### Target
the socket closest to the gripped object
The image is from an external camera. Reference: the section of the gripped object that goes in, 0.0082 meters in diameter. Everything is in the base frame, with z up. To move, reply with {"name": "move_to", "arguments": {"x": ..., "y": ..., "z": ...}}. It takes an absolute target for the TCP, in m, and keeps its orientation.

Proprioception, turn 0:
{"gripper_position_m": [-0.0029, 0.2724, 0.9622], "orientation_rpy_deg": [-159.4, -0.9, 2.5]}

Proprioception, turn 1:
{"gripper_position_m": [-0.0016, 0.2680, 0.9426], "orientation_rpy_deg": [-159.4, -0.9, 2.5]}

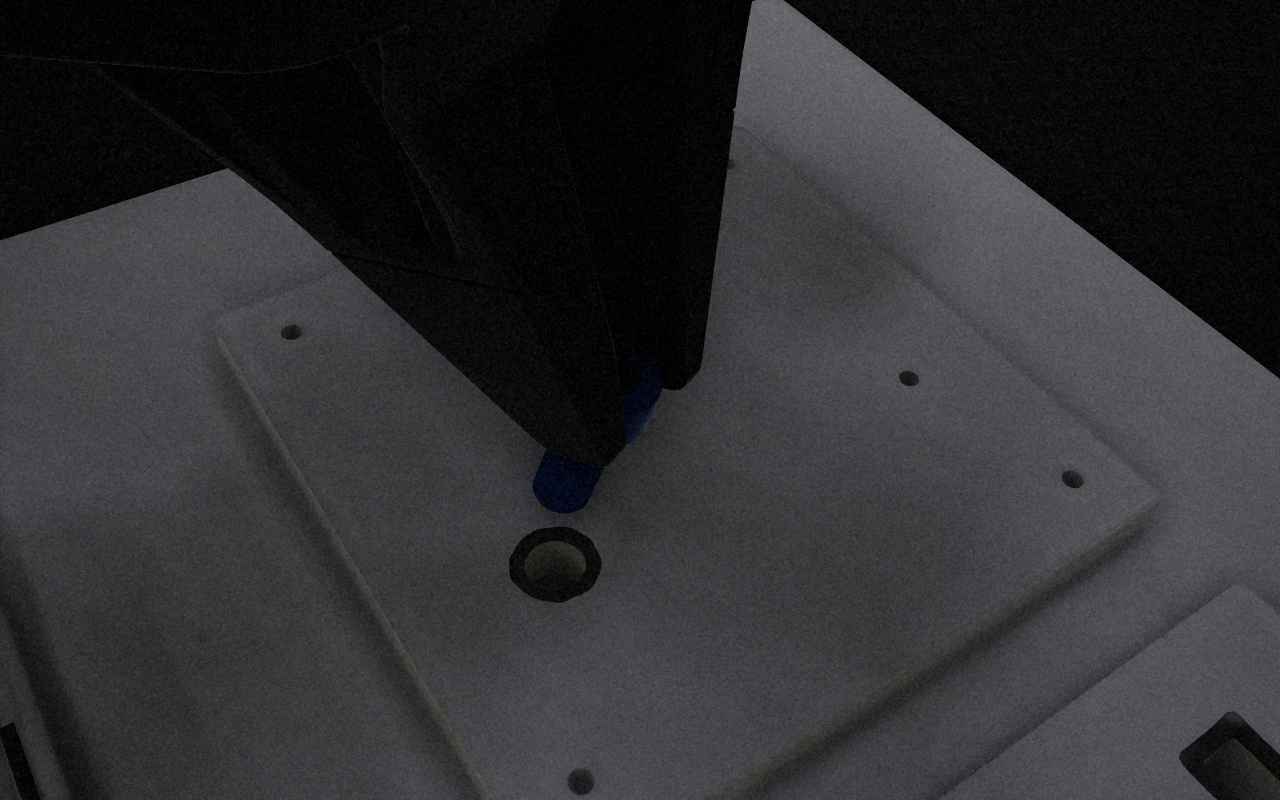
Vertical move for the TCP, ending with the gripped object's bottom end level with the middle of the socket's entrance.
{"name": "move_to", "arguments": {"x": -0.0016, "y": 0.2680, "z": 0.9337}}
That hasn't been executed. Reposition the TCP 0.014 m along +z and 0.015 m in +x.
{"name": "move_to", "arguments": {"x": 0.0134, "y": 0.2680, "z": 0.9566}}
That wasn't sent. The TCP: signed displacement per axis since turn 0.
[0.0013, -0.0044, -0.0196]
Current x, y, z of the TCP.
[-0.0016, 0.2680, 0.9426]
